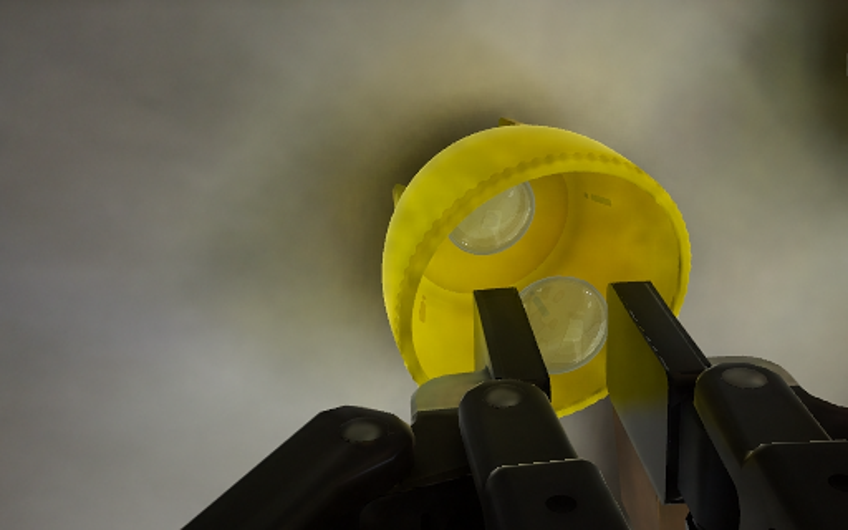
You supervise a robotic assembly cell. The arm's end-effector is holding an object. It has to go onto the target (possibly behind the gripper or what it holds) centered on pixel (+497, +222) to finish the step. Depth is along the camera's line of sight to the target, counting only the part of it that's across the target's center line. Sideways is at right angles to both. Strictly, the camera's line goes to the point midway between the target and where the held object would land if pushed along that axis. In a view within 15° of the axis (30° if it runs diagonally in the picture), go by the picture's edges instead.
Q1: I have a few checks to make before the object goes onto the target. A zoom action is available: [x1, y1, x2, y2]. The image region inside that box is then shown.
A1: [400, 170, 670, 440]
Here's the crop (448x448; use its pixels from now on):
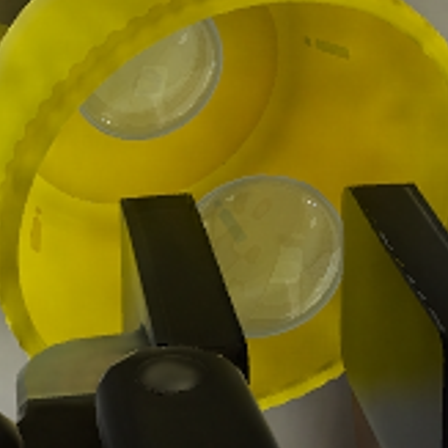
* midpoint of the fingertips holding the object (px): (261, 278)
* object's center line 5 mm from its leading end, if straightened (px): (272, 268)
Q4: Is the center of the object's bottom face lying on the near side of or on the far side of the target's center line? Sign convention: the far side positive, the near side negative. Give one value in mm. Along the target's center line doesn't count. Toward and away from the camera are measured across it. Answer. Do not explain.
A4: 1.6
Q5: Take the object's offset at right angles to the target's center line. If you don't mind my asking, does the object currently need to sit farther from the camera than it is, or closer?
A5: closer
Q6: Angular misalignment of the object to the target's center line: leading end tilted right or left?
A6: right
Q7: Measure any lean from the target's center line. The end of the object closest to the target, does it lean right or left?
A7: It leans right.
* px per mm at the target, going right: 8.2
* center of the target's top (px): (161, 85)
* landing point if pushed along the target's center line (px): (152, 105)
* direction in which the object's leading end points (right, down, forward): [-0.08, -0.56, 0.82]
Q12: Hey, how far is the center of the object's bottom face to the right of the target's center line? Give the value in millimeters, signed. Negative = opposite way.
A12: -2.3
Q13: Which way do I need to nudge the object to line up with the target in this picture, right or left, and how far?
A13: Right, 2.3 mm
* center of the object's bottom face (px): (253, 243)
